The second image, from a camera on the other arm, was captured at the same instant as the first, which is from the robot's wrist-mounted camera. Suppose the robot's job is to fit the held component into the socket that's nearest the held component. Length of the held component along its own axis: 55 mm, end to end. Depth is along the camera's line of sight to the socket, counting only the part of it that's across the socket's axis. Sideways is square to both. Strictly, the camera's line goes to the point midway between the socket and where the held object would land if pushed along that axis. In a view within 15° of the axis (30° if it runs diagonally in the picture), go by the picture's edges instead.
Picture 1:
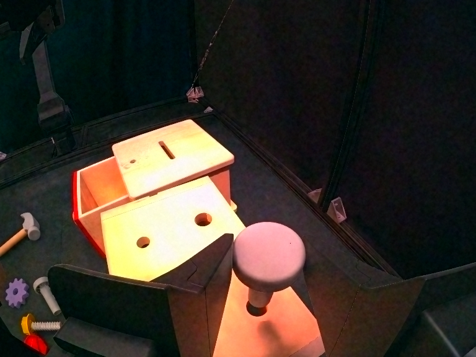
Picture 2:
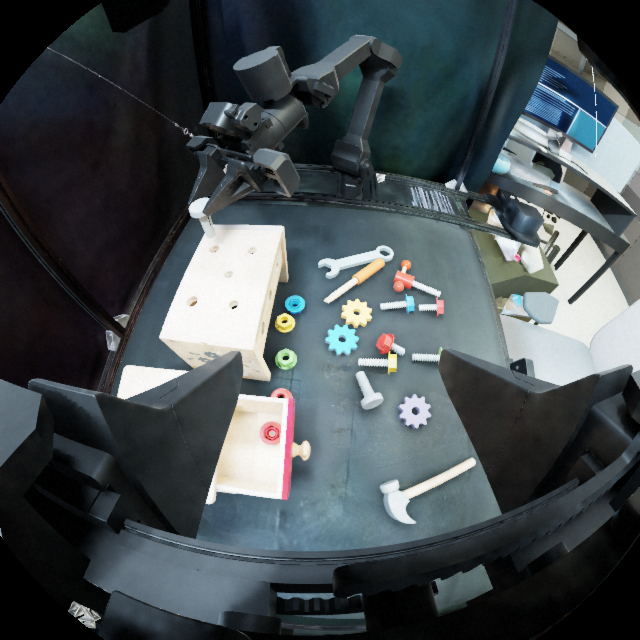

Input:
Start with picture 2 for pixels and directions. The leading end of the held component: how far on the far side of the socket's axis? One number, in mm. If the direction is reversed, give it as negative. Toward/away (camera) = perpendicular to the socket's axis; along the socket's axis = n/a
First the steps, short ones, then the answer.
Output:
Picture 2: bottom at (211,235), socket at (214,248)
Picture 1: bottom at (259,297), socket at (257,306)
Let g be the gap along the axis, d the offset away from picture 2's camera, and s the offset to the right in picture 2
s ≈ 2.9 mm
In picture 2 it looks 20.1 mm out along the axis: 0.76 g + 0.65 d = 20.1
In picture 1 it looks 0.1 mm across the axis (right is positive): 0.97 d - 0.25 s = 0.1
Solving: g = 25.7 mm, d = 0.9 mm
Answer: +0.9
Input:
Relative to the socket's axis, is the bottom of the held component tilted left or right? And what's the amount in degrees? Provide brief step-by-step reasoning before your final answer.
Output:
Bottom at (211,235)
50 mm back along its center line: (201,207)
If it were straight, that would be at (201,207)
The difference has a component of 0.8 px left
At about 0.77 px/mm, that's 0.8 / 0.77 = 1.0 mm
Its rear end leans asin(1.0 / 50) = 1° that way, so its bottom points right
Answer: Right, 1°
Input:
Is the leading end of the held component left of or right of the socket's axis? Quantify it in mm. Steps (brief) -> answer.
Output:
Bottom at (211,235), socket at (214,248)
Gap along the axis ≈ 25.7 mm
Pushed straight in, it lands at (215,247)
Its miss has a component of 1.9 px right
Scale that way ≈ 0.67 px/mm
Offset = 1.9 / 0.67 = 2.8 mm
Answer: Right, 2.8 mm
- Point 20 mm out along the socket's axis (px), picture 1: (259,296)
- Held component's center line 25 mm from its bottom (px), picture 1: (263,279)
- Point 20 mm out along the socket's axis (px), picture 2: (210,239)
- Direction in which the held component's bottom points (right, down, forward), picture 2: [-0.01, 0.50, 0.87]
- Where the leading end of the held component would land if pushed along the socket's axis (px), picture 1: (256,310)
